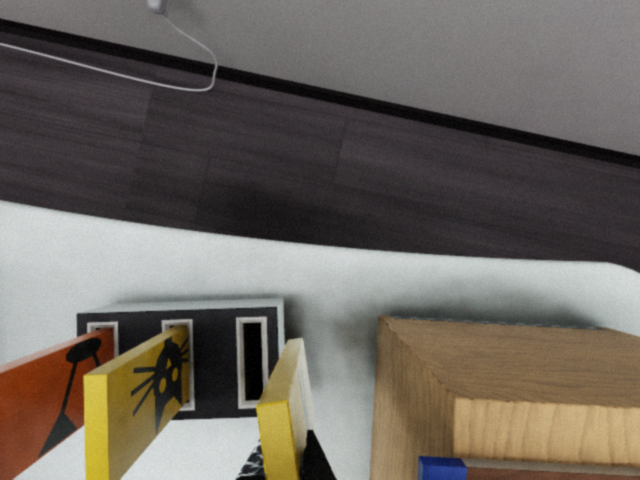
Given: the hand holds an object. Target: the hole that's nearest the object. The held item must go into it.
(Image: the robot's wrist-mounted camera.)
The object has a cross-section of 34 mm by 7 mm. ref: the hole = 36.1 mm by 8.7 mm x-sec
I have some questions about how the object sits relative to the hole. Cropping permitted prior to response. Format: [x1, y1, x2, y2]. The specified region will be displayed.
[200, 230, 450, 480]
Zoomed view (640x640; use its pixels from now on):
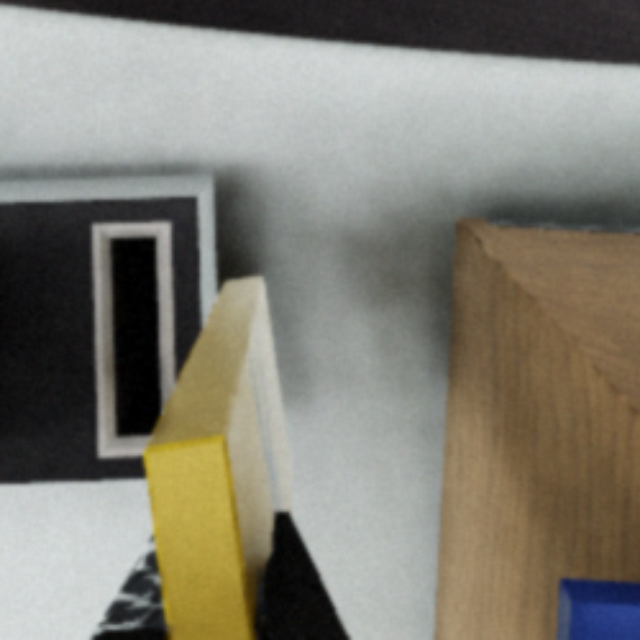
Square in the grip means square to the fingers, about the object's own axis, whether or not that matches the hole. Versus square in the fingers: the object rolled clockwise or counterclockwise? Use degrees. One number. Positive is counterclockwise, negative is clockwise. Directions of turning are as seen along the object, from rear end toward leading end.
7
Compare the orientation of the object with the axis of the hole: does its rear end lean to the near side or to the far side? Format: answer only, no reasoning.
Near side
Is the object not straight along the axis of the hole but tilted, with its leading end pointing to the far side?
Yes
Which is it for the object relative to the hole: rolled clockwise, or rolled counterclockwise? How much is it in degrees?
Counterclockwise, 7°
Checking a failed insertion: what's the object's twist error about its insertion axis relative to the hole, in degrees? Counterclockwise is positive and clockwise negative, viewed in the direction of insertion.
7°
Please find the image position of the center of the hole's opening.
[134, 339]
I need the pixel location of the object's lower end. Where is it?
[257, 377]
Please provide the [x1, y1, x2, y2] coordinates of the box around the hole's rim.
[102, 232, 167, 446]
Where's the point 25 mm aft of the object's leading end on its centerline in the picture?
[251, 419]
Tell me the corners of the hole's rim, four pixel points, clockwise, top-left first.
[102, 234], [161, 232], [167, 444], [108, 446]
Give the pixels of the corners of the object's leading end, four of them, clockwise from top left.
[223, 281], [263, 274], [292, 475], [252, 481]
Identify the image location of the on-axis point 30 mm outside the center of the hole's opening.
[101, 398]
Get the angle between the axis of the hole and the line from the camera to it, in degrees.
19°
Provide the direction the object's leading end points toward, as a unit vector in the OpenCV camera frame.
[-0.01, 0.10, 0.99]
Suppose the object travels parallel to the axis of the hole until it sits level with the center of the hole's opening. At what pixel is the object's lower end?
[259, 366]
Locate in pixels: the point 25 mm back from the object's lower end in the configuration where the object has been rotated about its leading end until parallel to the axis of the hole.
[250, 433]
